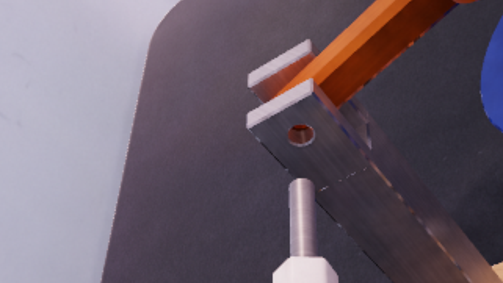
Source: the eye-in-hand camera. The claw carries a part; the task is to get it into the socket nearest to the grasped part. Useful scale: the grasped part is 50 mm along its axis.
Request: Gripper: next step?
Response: It's lined up and straight, so slide it straight in.
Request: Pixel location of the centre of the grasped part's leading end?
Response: [301, 184]
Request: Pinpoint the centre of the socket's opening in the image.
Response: [300, 134]
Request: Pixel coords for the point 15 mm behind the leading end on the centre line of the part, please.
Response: [303, 230]
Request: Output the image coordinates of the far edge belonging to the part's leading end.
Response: [302, 193]
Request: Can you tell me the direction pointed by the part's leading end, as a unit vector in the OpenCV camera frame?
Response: [0.04, -0.74, 0.67]
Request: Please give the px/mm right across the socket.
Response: 4.0
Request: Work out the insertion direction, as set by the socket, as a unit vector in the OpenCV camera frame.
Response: [0.04, -0.75, 0.66]
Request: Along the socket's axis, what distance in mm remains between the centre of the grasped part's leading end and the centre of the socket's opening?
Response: 18.2 mm
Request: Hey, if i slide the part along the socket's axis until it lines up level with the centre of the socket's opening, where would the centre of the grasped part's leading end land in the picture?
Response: [300, 134]
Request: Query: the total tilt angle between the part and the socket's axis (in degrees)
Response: 1
